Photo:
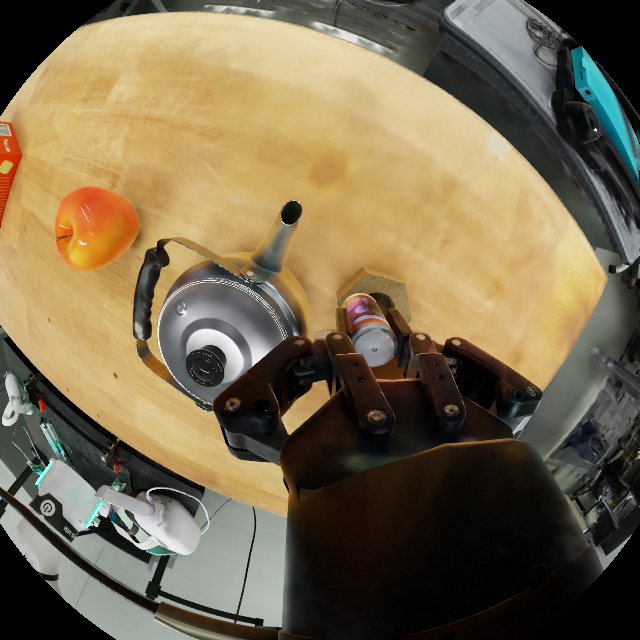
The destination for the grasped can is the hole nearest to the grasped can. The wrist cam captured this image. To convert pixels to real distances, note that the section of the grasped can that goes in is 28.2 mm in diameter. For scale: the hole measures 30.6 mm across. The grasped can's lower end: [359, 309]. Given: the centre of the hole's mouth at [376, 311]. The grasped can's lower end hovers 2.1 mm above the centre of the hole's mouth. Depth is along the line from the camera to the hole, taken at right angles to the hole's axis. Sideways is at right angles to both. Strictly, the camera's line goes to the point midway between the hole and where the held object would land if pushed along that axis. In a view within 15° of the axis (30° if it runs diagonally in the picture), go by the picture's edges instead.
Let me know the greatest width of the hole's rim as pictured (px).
40
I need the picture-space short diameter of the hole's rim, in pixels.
37
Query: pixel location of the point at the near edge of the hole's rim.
[368, 293]
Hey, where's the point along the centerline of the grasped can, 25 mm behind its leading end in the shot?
[364, 324]
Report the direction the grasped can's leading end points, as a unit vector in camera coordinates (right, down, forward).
[0.02, -0.44, 0.90]
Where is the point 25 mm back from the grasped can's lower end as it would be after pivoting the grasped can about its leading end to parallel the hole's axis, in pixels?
[363, 321]
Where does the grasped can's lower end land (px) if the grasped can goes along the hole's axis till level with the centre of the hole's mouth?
[359, 308]
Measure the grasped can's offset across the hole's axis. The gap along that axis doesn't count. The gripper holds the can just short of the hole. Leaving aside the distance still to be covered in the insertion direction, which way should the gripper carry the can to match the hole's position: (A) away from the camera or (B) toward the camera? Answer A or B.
A
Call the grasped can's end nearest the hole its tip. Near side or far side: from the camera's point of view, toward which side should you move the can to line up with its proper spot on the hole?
Far side
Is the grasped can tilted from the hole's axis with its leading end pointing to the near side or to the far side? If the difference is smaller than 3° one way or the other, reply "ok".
near side
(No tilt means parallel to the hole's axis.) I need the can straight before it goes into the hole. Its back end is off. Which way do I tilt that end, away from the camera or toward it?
Toward the camera.
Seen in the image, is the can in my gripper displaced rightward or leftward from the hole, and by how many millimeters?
Leftward, 10.8 mm
